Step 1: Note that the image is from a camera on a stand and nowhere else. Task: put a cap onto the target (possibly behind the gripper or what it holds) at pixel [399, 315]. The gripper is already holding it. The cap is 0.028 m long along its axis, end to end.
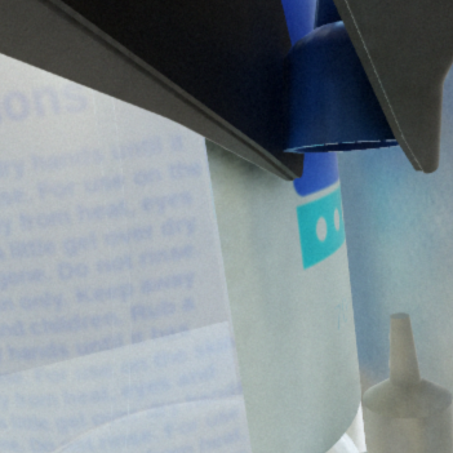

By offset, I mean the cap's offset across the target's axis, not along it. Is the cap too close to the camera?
No.

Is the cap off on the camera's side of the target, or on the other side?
the other side

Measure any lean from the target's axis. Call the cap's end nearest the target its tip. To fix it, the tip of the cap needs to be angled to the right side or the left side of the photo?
It needs to be angled to the right side.

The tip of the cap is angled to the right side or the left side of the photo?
It is angled to the left side.

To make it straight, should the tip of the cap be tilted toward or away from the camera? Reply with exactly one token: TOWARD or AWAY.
AWAY
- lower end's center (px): (349,147)
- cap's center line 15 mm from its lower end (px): (345,43)
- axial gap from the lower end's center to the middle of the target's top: 27 mm
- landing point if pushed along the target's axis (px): (365,315)
